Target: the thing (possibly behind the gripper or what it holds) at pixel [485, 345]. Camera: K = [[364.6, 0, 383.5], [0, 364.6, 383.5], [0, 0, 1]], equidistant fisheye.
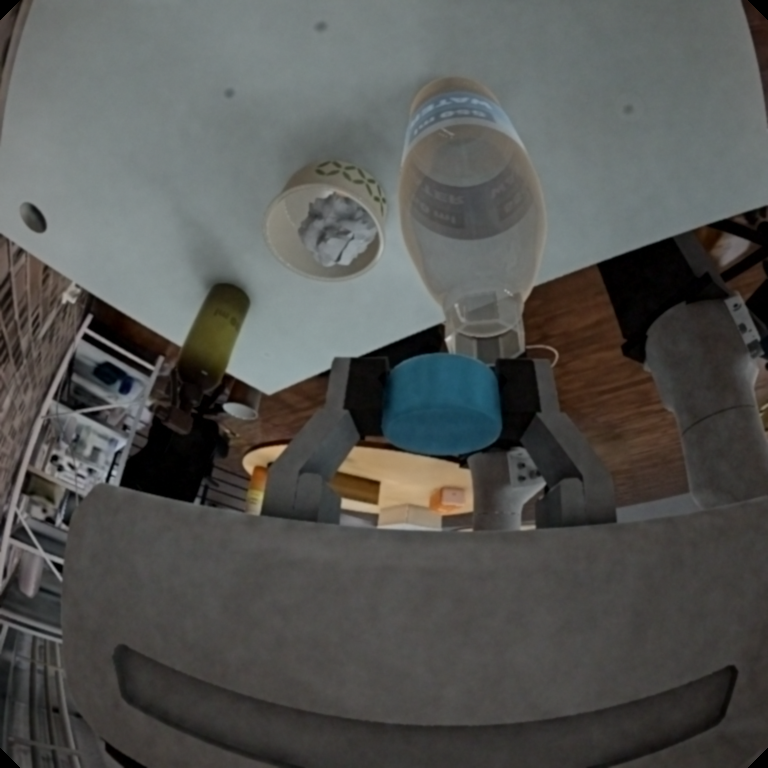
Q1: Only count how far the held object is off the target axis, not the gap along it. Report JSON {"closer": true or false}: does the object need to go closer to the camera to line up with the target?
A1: {"closer": false}
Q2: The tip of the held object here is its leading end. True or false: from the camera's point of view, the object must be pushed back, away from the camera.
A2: True
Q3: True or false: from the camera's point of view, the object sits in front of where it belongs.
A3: True
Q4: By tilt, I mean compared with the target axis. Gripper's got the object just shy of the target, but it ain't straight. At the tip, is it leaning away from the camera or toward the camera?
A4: Away
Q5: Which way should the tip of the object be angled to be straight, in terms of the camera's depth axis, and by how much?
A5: Toward the camera, 2°
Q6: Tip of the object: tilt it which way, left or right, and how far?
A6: 2° to the right
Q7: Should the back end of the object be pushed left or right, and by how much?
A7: Left, 2°
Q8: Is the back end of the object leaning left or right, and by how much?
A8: Right, 2°
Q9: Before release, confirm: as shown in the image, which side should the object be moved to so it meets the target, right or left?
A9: Right
